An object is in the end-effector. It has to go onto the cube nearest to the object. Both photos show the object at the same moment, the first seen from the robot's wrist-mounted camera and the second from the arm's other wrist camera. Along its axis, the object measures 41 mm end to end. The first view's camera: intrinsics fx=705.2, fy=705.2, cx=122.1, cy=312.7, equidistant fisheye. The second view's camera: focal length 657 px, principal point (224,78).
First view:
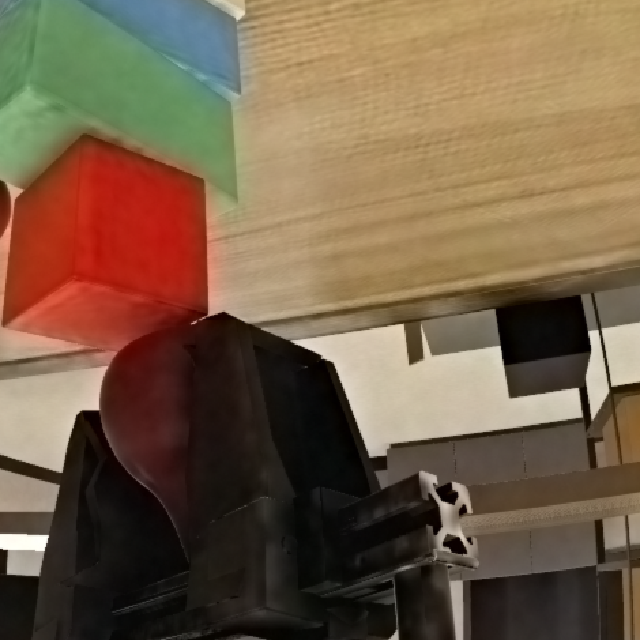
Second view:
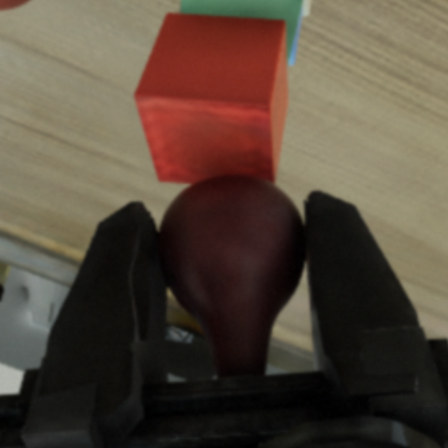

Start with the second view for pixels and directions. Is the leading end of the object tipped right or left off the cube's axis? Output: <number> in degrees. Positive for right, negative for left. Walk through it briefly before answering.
Leading end at (229,211)
30 mm back along its center line: (238,337)
If it were straight, that would be at (203,334)
The difference has a component of 34.8 px right
At about 5.04 px/mm, that's 34.8 / 5.04 = 6.9 mm
Its tail end leans asin(6.9 / 30) = 13° that way, so its leading end points left
So: -13
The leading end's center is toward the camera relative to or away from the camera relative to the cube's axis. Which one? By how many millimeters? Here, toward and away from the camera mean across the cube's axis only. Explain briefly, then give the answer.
The second view: leading end at (229,211), cube at (207,147)
The first view: leading end at (181,362), cube at (102,323)
Let g be the gap along the axis, d the offset away from the second view's camera, and s the offset to the right in the second view
s ≈ 8.4 mm
In the second view it looks 12.9 mm out along the axis: 0.77 g + 0.64 d - 0.02 s = 12.9
In the first view it looks 15.4 mm across the axis (right is positive): 0.73 d + 0.68 s = 15.4
Solving: g = 5.9 mm, d = 13.3 mm
So: 13.3 mm away
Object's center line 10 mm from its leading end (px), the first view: (189,409)
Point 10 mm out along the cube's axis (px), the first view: (100,373)
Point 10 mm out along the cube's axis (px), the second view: (197,182)
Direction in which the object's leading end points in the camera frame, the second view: [-0.05, -0.69, 0.72]
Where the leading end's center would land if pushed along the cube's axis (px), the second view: (234,190)
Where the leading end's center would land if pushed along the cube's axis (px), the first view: (181,332)
